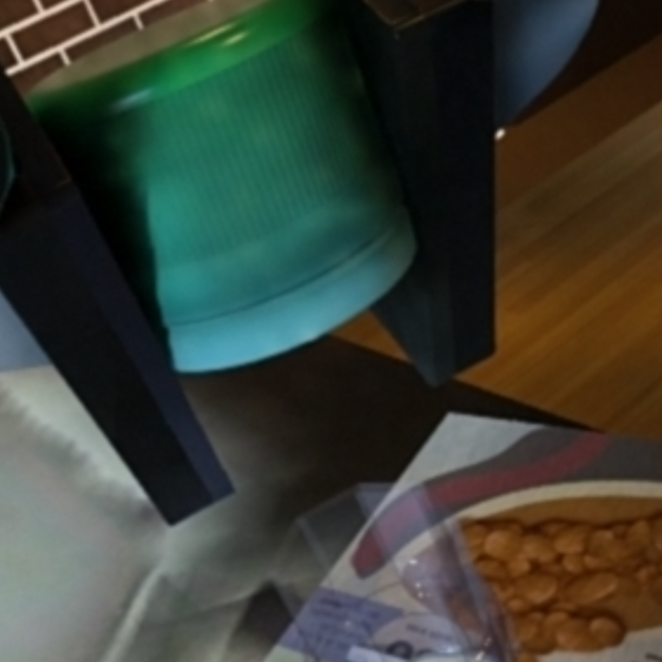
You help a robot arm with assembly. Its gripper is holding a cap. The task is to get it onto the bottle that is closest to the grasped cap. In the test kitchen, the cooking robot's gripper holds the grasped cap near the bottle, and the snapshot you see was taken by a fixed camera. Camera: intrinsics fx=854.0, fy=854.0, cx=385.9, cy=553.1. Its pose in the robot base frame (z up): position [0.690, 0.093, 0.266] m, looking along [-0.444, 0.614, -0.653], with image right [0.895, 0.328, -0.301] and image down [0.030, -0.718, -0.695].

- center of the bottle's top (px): (359, 545)
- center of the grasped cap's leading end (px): (277, 291)
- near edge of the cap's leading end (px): (304, 346)
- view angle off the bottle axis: 50.5°
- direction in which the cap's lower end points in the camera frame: [0.31, 0.72, 0.62]
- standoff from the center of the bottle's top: 26 mm
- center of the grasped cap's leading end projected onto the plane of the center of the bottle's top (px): (371, 510)
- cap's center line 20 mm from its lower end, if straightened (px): (170, 42)
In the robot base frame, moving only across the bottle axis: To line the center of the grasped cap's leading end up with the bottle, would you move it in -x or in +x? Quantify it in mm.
+x, 1 mm
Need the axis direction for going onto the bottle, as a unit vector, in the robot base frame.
[0.00, 0.00, -1.00]
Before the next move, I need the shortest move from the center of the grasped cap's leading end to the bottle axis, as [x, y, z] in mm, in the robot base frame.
[0.7, -5.2, 0.0]
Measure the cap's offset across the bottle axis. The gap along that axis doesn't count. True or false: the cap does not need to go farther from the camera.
True
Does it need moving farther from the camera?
No.
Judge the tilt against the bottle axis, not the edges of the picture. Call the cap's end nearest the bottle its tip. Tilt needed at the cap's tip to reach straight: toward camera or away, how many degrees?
Away, 2.6°
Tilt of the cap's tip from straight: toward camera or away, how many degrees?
Toward, 2.6°
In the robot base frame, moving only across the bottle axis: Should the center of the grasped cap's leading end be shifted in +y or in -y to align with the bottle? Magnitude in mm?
-y, 5 mm
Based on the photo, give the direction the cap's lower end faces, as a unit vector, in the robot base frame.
[0.03, -0.04, -1.00]
